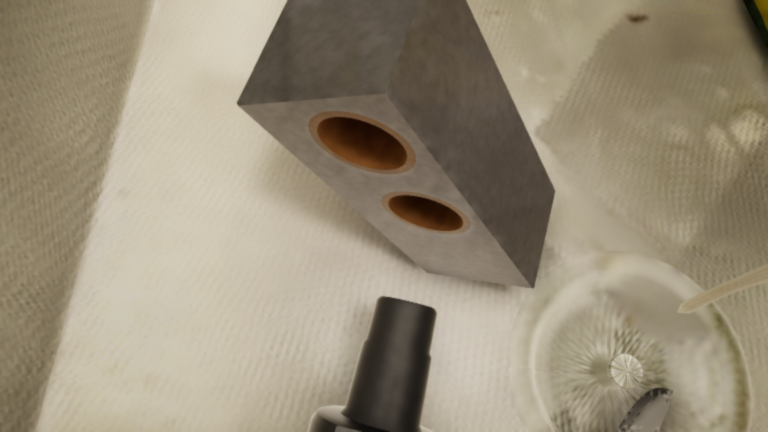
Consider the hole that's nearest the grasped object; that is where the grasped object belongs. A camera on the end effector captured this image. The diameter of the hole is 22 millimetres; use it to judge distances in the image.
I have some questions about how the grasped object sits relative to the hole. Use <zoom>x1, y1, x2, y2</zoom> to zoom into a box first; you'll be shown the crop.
<zoom>240, 92, 580, 432</zoom>
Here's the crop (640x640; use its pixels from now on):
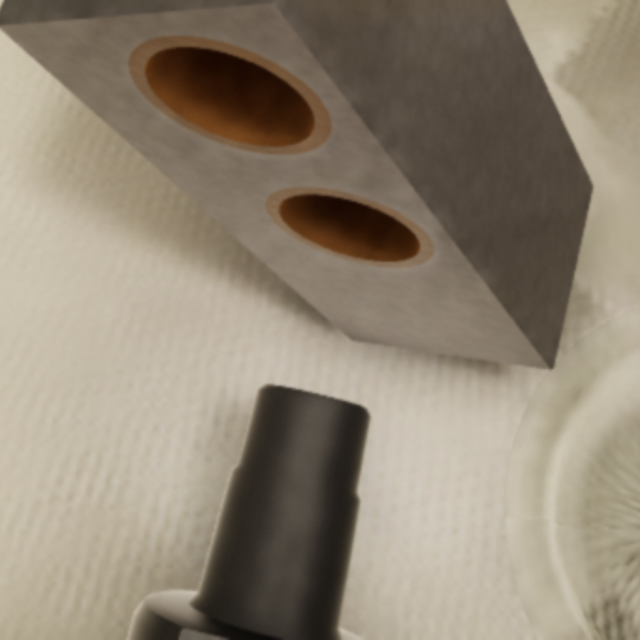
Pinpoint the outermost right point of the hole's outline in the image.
x=419, y=251
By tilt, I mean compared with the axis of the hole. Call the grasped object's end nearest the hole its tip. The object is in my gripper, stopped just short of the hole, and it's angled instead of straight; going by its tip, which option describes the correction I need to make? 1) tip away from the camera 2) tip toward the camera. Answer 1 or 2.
1
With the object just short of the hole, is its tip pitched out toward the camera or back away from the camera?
Out toward the camera
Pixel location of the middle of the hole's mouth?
x=348, y=229
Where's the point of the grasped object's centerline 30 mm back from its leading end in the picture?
x=269, y=603
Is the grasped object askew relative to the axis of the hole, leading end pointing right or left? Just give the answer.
Left
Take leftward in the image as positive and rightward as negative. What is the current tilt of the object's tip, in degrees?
5°
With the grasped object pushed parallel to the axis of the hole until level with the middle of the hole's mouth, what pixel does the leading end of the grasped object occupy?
x=359, y=252
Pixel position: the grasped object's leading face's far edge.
x=313, y=399
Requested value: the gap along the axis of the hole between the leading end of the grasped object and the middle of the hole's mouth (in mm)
24.1 mm
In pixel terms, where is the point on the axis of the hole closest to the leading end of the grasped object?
x=301, y=380
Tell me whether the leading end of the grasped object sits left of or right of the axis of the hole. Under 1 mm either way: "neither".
Right
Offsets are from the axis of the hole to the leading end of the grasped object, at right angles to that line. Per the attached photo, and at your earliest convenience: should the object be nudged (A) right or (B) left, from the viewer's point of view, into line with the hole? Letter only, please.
B
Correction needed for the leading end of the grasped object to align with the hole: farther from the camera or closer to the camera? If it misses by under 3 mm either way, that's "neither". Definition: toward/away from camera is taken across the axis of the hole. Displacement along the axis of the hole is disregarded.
Closer
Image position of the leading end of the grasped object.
x=315, y=396
